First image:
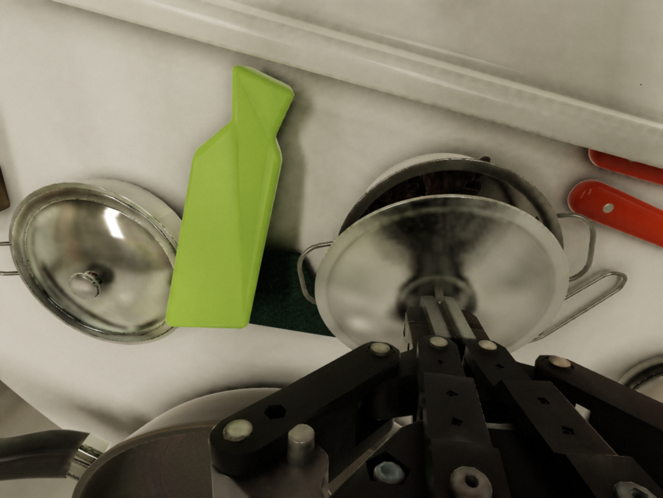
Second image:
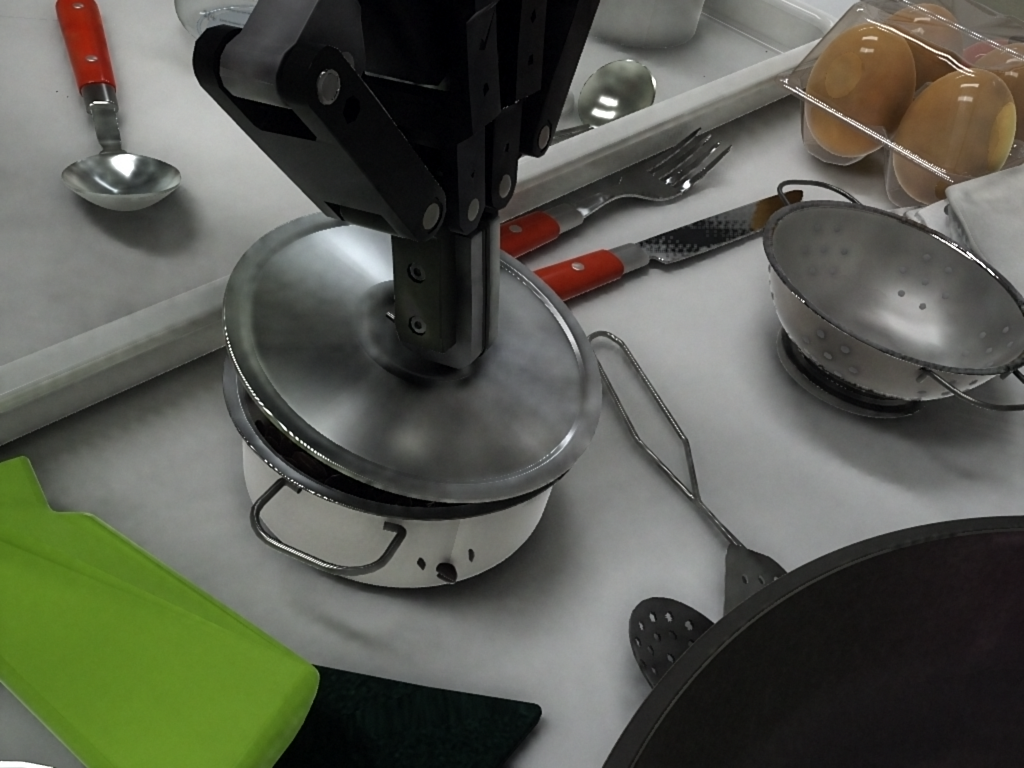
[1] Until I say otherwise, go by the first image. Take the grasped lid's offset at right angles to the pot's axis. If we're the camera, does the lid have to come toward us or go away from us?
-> toward us

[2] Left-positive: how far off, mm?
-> 7 mm

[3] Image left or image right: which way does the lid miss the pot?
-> Image left

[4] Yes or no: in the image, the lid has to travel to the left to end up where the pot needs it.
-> No

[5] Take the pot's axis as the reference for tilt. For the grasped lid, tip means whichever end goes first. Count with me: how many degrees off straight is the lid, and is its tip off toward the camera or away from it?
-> 11 degrees, toward the camera.

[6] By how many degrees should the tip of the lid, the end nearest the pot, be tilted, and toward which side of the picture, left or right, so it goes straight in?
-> 3° to the left
